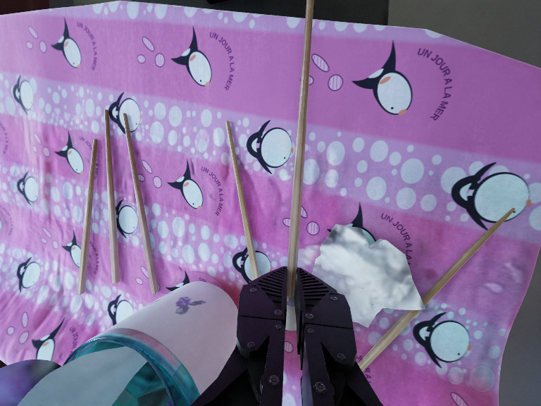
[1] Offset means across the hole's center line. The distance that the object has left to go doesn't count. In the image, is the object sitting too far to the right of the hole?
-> No
